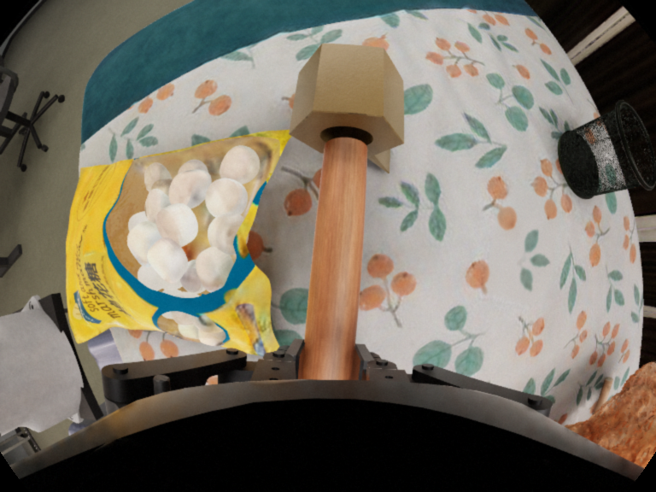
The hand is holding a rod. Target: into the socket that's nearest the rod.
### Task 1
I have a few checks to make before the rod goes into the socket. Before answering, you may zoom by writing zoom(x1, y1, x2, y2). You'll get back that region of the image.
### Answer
zoom(200, 100, 420, 320)
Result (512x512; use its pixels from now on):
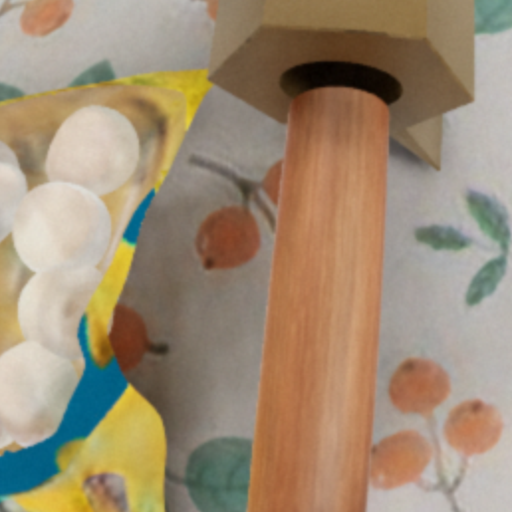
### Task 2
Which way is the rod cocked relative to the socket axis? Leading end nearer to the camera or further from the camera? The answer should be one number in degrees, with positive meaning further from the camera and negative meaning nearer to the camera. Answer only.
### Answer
7
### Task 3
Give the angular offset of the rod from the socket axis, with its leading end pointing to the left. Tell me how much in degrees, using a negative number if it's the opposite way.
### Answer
0
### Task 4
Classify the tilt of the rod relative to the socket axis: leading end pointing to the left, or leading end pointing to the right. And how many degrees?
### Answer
0 degrees
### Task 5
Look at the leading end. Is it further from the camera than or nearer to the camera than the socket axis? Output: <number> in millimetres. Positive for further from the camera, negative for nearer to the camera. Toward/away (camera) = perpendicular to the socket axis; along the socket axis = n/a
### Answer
5
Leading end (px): [339, 111]
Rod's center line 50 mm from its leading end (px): [326, 297]
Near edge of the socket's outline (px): [342, 60]
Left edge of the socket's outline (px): [278, 83]
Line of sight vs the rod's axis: 61 degrees
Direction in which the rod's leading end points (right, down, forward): [0.08, -0.99, 0.13]
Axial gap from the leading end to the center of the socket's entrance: 4 mm
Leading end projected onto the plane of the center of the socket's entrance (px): [341, 96]
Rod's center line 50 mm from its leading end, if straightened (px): [324, 300]
